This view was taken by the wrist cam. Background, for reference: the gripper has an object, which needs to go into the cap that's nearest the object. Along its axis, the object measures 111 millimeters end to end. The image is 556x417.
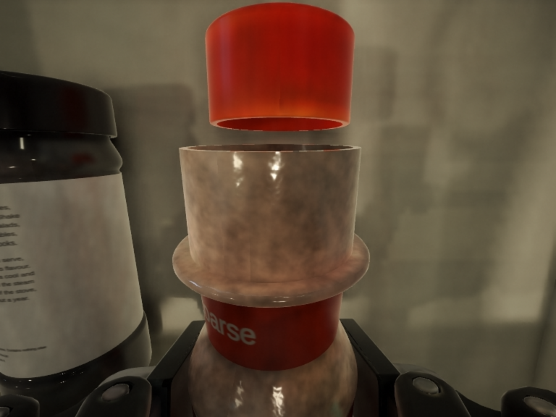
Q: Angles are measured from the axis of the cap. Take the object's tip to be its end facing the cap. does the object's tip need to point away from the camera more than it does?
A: yes
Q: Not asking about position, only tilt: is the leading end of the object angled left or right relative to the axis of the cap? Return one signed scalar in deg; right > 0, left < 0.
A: 0
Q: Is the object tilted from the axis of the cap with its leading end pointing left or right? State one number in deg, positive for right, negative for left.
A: 0
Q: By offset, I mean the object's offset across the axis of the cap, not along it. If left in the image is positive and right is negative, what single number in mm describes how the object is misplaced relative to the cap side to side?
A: +2.2 mm
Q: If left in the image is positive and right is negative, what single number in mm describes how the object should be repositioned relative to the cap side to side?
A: -2.2 mm
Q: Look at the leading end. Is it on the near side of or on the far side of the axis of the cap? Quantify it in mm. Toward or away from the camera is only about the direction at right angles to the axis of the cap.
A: Can't tell exactly from this view: probably between 30.0 mm to the near side and 17.0 mm to the near side. A closer look or another angle would help.
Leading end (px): (270, 146)
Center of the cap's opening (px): (279, 125)
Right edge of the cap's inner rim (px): (341, 126)
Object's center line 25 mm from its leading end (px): (272, 251)
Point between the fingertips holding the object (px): (272, 342)
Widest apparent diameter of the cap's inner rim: 127 px
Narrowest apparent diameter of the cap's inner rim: 14 px
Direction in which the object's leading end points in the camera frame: [0.00, -0.96, -0.27]
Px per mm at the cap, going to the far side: 0.3
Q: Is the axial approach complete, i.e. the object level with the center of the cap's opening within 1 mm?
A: No
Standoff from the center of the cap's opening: 7.0 mm
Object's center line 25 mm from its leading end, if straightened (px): (271, 254)
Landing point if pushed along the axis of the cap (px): (270, 112)
